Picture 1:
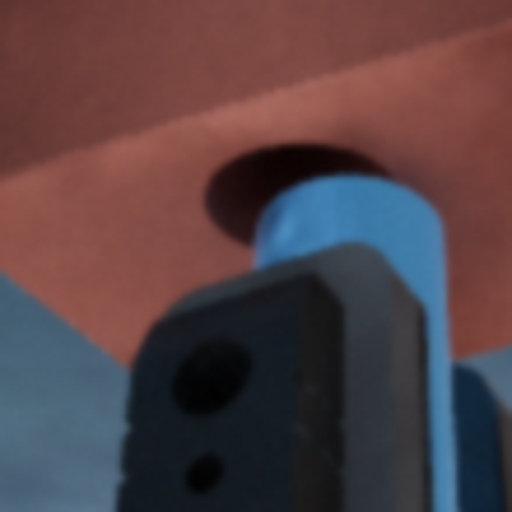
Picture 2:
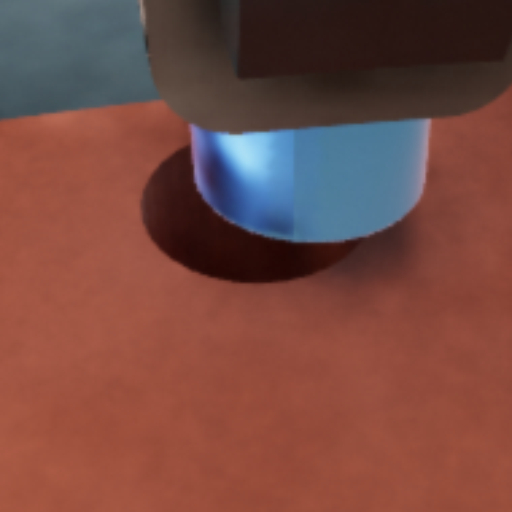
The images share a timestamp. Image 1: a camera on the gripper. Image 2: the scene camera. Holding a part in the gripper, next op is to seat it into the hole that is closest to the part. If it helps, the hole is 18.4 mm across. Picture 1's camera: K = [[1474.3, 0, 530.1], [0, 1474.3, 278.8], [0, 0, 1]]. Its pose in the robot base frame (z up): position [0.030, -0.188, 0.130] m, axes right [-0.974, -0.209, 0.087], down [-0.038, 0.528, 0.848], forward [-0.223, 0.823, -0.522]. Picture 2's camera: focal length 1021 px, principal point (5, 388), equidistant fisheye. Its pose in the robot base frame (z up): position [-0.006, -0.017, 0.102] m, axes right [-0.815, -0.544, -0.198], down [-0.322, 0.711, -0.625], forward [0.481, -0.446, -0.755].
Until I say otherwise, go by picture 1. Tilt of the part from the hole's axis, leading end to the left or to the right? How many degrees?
right, 1 degree
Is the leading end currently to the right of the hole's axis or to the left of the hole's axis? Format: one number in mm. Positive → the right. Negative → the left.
4.3
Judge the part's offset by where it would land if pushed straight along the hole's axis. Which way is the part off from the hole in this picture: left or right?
right
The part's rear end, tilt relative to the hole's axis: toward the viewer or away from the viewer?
toward
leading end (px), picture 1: (350, 233)
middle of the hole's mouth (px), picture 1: (303, 202)
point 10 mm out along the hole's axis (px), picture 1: (304, 293)
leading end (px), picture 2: (309, 174)
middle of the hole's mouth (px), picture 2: (257, 199)
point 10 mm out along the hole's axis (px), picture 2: (252, 94)
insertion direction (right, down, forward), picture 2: [0.20, 0.63, 0.75]
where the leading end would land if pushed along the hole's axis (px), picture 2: (309, 210)
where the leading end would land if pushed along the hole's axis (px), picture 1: (349, 202)
